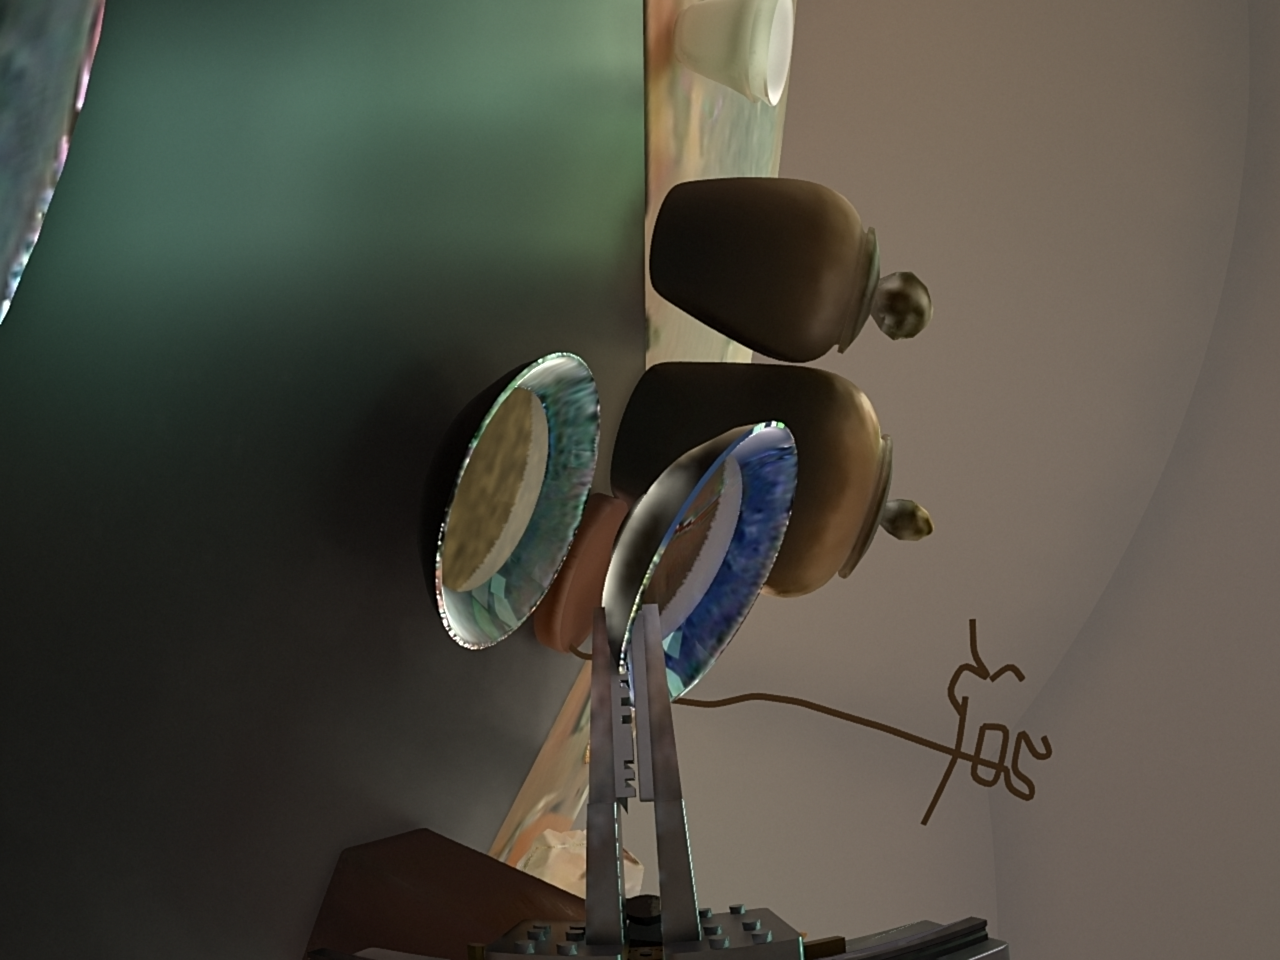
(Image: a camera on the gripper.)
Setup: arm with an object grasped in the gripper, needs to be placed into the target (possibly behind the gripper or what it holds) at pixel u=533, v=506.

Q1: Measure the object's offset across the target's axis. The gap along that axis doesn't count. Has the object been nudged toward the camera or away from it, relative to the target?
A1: Away from it
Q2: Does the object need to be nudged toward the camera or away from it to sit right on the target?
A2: Toward it
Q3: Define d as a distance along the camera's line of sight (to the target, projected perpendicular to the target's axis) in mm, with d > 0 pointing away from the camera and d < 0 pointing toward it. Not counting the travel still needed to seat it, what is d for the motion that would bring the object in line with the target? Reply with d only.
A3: -15.0
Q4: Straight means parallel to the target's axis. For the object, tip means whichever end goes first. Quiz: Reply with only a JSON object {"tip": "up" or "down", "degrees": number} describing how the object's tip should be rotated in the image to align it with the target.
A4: {"tip": "down", "degrees": 7}
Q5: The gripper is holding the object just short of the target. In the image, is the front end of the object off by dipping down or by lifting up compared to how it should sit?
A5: up
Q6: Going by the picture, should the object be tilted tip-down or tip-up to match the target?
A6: tip-down
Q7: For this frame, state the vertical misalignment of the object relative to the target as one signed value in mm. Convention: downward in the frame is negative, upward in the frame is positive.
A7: +3.2 mm
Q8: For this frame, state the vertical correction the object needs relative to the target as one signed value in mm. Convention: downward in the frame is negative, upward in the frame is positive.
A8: -3.2 mm
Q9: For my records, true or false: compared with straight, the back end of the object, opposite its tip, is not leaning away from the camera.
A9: True
